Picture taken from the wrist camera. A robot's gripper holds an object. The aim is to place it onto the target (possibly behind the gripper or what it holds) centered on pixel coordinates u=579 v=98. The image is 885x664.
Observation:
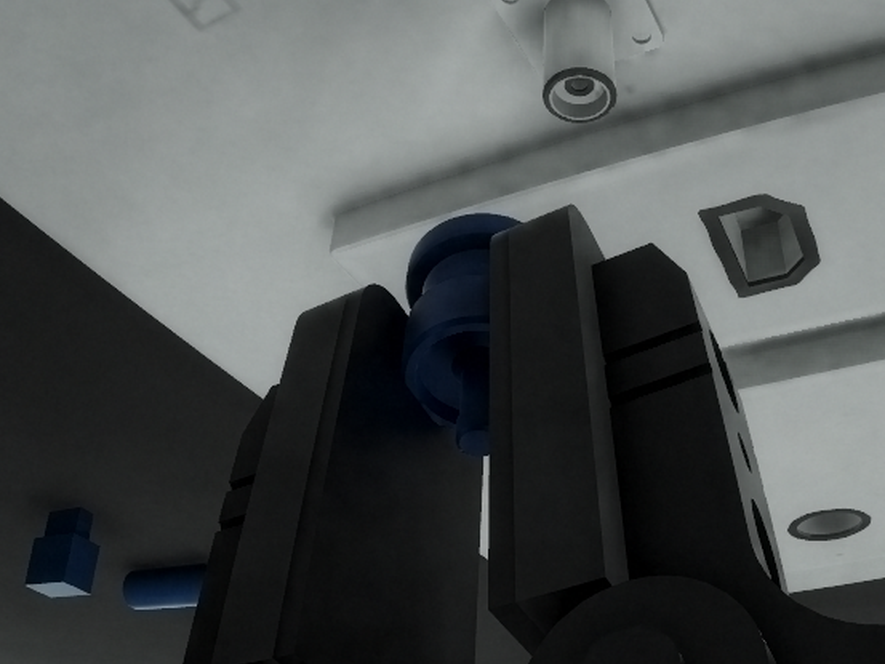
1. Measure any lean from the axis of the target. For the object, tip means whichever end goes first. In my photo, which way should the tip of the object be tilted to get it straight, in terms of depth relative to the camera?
Toward the camera
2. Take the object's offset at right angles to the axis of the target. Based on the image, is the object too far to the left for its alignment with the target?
Yes
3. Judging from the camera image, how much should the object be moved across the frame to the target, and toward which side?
10 mm toward the right
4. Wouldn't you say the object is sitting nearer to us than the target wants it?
Yes
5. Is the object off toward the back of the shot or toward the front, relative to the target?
Toward the front
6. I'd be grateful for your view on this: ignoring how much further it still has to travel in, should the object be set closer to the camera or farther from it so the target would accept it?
farther
